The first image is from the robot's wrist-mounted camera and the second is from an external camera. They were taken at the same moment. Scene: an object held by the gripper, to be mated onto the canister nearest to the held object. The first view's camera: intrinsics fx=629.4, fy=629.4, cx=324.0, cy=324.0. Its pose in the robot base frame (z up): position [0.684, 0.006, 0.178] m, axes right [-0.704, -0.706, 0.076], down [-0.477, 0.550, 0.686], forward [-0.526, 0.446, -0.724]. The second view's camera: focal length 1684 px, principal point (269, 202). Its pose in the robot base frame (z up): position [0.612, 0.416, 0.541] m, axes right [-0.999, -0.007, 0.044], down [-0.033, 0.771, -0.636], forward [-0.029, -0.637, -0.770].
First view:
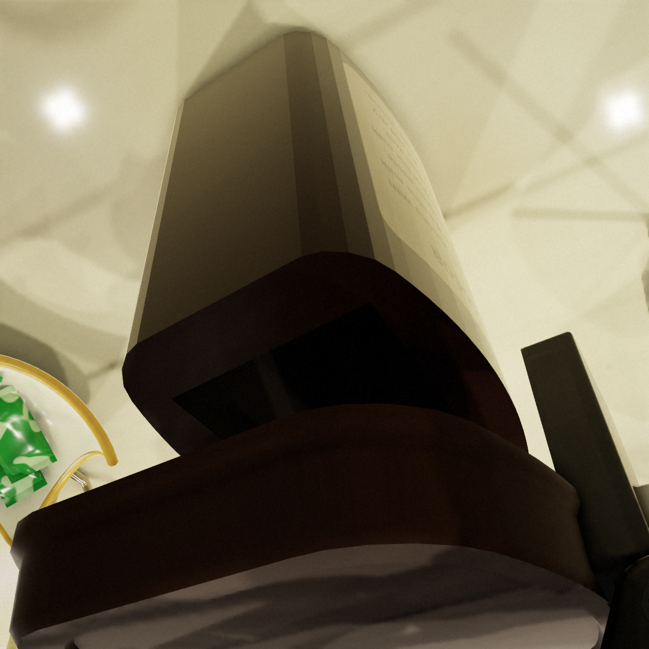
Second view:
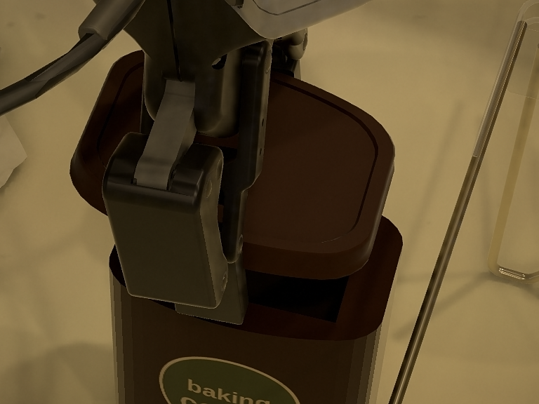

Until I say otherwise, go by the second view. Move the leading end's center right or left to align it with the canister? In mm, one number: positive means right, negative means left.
8.9
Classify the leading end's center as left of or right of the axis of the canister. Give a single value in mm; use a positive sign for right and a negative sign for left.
-8.9
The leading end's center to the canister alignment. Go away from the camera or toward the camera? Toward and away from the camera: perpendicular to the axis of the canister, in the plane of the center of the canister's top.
Toward
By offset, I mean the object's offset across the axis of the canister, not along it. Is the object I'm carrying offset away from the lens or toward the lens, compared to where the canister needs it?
It's offset away from the lens.
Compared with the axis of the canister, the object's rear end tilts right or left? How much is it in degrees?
6 deg right
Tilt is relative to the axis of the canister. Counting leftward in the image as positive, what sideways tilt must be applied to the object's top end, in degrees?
6°
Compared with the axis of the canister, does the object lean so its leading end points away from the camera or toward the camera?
Away
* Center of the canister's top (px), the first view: (351, 439)
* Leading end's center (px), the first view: (367, 570)
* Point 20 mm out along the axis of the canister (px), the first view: (363, 528)
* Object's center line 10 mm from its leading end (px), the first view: (376, 640)
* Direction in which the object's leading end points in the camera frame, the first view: [-0.09, -0.78, 0.62]
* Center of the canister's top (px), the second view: (257, 250)
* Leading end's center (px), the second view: (234, 170)
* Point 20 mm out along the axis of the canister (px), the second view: (259, 212)
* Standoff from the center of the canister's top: 32.9 mm
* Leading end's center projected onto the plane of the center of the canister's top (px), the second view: (231, 234)
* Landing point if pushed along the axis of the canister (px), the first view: (346, 406)
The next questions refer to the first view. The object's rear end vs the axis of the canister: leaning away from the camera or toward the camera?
Away
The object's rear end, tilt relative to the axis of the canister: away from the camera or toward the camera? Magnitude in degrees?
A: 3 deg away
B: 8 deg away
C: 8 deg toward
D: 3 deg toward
B
